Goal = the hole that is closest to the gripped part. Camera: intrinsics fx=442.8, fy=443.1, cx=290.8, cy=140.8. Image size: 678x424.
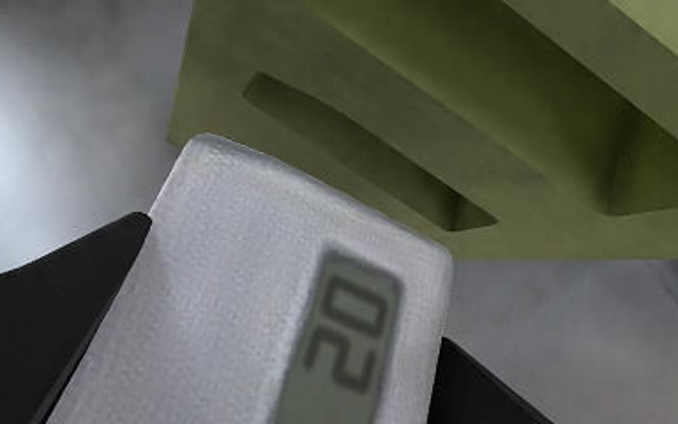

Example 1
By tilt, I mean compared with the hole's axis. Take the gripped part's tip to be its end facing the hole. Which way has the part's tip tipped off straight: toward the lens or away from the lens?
Away from the lens, by 3.6°.

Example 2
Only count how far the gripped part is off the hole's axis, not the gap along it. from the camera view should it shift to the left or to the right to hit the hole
to the right

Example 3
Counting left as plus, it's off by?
3.7 mm

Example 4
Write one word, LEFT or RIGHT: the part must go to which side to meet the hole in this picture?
RIGHT

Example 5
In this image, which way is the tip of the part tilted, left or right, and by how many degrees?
Left, 7.5 degrees

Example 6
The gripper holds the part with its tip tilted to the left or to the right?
The tip is tilted to the left.

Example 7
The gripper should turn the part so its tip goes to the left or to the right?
So the tip goes to the right.
